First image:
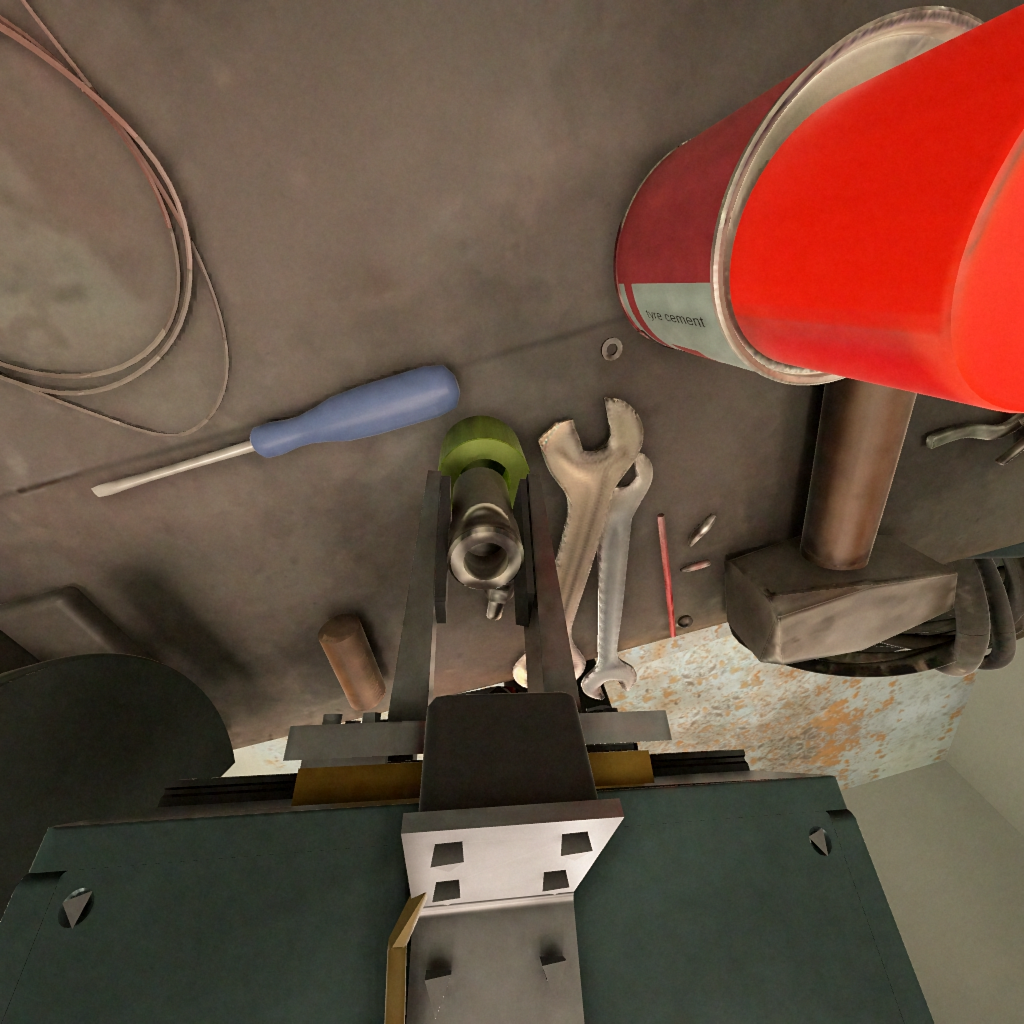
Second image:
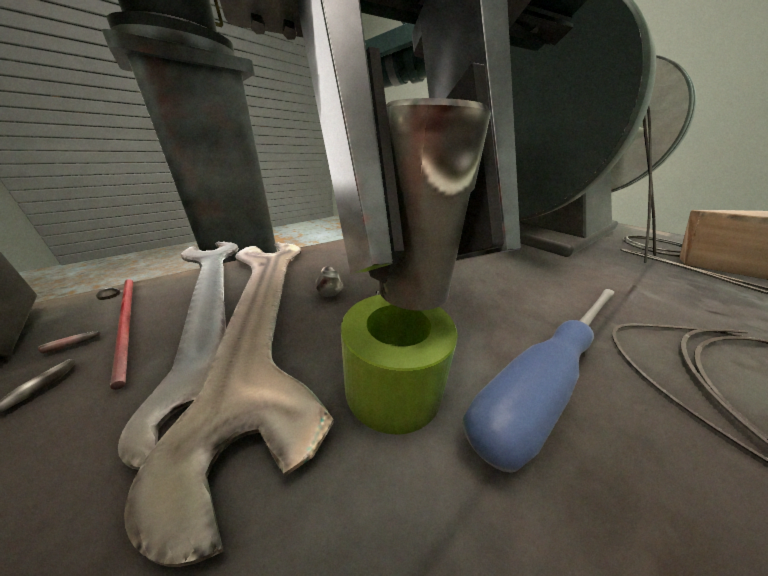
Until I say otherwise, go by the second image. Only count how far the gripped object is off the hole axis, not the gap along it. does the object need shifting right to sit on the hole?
no
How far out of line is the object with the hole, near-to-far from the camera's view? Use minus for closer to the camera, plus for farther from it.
-2 mm
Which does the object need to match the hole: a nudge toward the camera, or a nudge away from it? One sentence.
It needs a nudge away from the camera.
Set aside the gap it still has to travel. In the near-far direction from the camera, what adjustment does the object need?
Move it farther from the camera.
